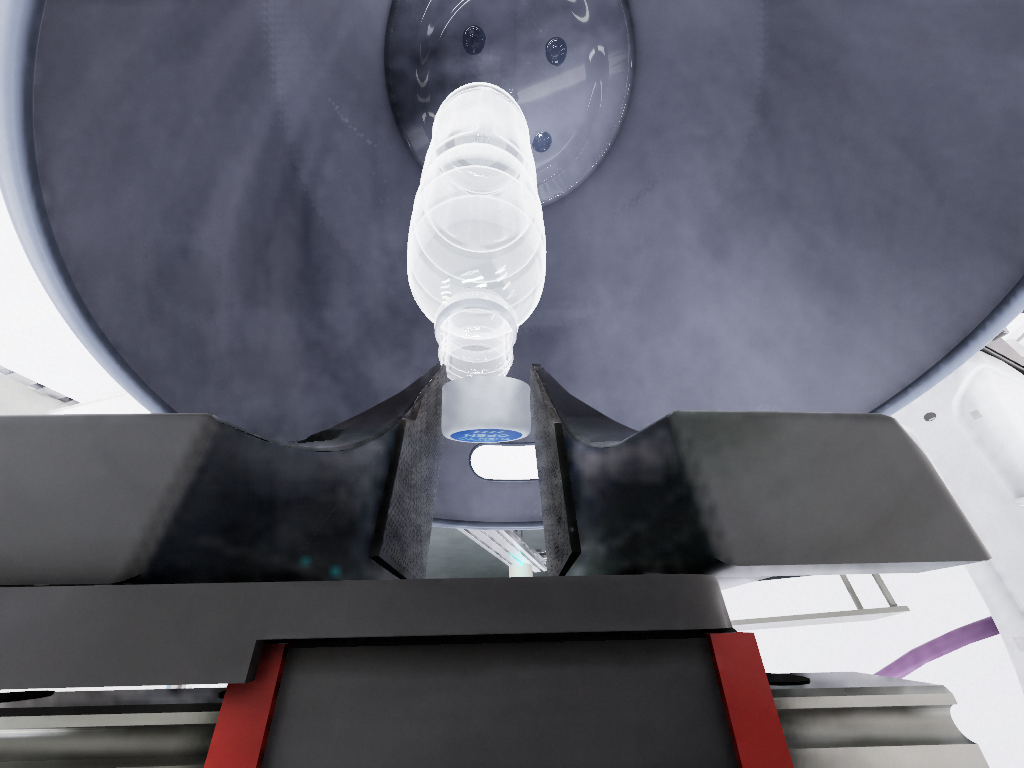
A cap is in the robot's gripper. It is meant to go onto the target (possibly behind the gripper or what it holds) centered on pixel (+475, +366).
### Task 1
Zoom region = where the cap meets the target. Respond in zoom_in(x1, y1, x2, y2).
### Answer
zoom_in(390, 310, 570, 490)
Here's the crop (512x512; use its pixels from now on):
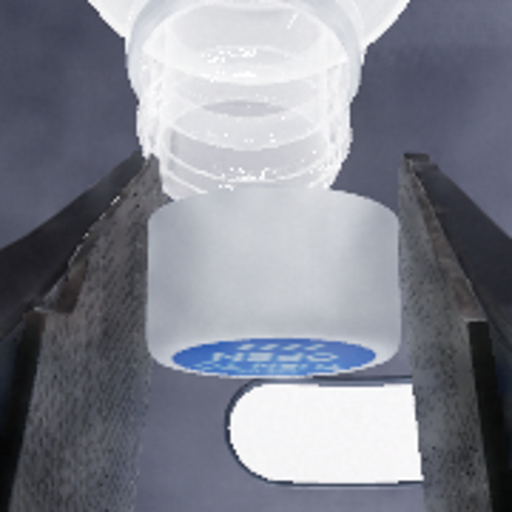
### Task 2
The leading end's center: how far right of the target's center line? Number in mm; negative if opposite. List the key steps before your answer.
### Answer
Leading end at (274, 227), target at (243, 161)
Gap along the axis ≈ 7.7 mm
Pushed straight on, it lands at (273, 179)
Its miss has a component of 30.1 px right
Scale that way ≈ 7.89 px/mm
Offset = 30.1 / 7.89 = 3.8 mm
=> 3.8
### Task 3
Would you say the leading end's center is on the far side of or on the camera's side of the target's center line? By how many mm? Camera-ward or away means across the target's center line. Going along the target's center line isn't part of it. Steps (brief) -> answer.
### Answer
Leading end at (274, 227), target at (243, 161)
Gap along the axis ≈ 7.7 mm
Pushed straight on, it lands at (273, 179)
Its miss has a component of 17.6 px away from the camera
Scale that way ≈ 5.07 px/mm
Offset = 17.6 / 5.07 = 3.5 mm
=> Far side, 3.5 mm
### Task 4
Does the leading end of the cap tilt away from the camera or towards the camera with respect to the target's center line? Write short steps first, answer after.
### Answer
If it were straight, the cap would be seen about 53° from end-on
It's seen about 72° from end-on
Its rear end leans 72 - 53 = 19° away from the camera, so its leading end points towards the camera
=> Towards
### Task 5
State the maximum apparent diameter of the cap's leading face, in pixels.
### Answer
251 px
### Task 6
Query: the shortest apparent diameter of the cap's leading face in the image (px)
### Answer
76 px
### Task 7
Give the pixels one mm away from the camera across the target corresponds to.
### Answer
5.2
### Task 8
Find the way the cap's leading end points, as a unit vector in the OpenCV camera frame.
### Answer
[-0.03, -0.95, 0.31]
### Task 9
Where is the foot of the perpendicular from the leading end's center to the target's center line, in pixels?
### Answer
(242, 210)
